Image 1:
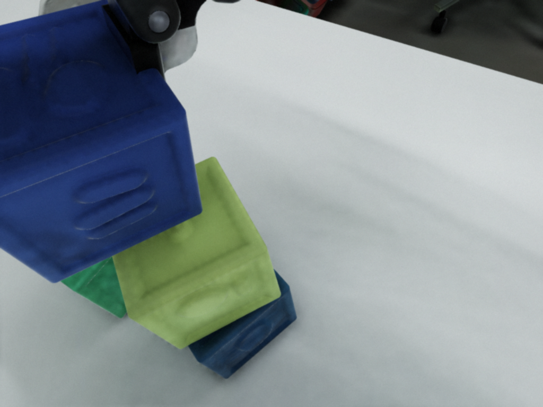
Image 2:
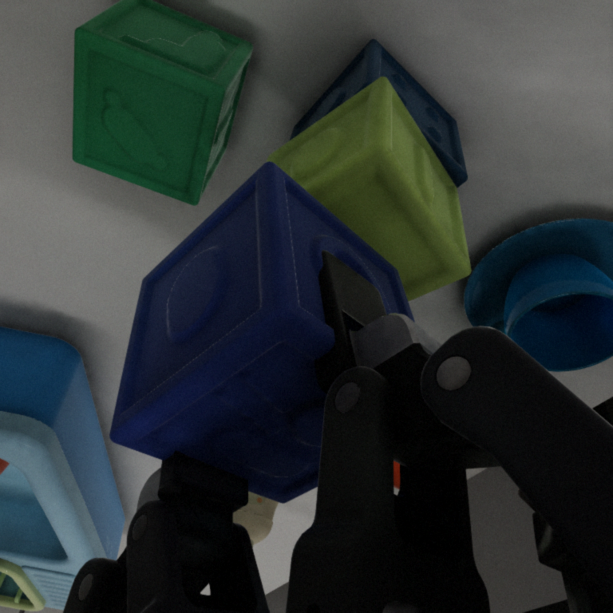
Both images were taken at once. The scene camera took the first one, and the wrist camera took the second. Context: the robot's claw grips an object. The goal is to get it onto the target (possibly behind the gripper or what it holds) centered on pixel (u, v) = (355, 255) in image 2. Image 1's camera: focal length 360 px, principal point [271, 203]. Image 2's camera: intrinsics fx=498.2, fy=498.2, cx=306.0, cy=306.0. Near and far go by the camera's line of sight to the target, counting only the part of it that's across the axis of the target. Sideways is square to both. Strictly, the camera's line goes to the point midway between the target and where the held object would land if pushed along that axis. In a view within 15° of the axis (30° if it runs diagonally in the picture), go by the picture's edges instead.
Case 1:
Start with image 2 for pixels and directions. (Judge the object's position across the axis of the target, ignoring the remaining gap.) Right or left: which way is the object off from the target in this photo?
It's off to the left.

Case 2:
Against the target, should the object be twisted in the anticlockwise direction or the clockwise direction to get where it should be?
clockwise

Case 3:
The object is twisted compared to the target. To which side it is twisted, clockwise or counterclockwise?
Counterclockwise

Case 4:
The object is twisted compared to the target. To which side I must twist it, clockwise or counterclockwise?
Clockwise

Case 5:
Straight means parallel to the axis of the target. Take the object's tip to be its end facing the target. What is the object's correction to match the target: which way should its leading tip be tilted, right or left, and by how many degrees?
Right, 11.5 degrees

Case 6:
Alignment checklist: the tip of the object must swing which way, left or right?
right

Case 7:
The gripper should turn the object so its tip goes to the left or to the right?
So the tip goes to the right.
